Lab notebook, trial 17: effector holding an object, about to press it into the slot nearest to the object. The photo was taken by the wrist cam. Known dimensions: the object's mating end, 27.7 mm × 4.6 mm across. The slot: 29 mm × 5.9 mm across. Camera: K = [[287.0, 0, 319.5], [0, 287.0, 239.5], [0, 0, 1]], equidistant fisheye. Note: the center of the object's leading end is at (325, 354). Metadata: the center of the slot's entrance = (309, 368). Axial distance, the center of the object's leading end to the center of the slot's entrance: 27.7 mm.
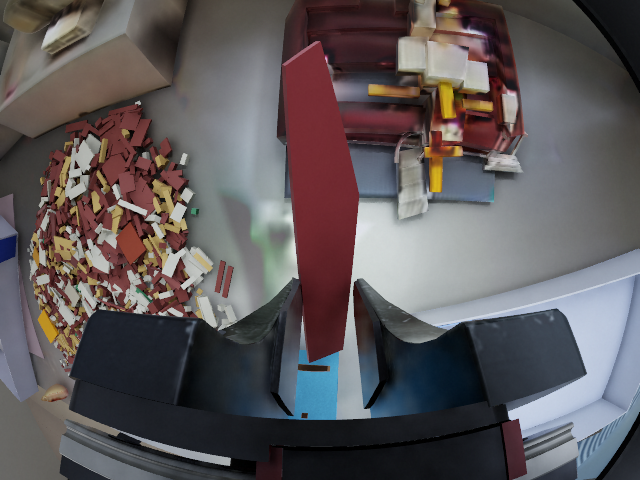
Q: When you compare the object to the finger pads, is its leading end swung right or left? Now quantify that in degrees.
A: right, 0.4°
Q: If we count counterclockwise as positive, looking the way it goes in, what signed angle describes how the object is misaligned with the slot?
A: 27.8°
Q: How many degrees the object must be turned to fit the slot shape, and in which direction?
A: 27.8° clockwise
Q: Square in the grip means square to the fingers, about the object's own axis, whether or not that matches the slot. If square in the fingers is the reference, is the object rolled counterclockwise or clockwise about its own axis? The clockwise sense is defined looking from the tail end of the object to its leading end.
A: counterclockwise
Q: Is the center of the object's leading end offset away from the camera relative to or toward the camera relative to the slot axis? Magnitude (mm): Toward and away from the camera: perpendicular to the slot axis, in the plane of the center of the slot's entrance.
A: toward, 5 mm
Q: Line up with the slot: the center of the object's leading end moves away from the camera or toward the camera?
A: away
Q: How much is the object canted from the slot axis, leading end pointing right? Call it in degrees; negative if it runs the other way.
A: 0.7
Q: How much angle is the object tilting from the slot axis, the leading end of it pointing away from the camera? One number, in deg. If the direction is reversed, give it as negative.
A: 7.1
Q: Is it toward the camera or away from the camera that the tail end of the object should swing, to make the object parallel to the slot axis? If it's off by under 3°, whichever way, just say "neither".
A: away
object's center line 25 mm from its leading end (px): (325, 338)
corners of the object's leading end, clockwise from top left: (307, 358), (340, 345), (343, 349), (309, 363)
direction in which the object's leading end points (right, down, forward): [0.02, 0.76, 0.65]
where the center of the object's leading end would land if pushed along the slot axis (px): (325, 372)
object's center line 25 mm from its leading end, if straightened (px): (325, 334)
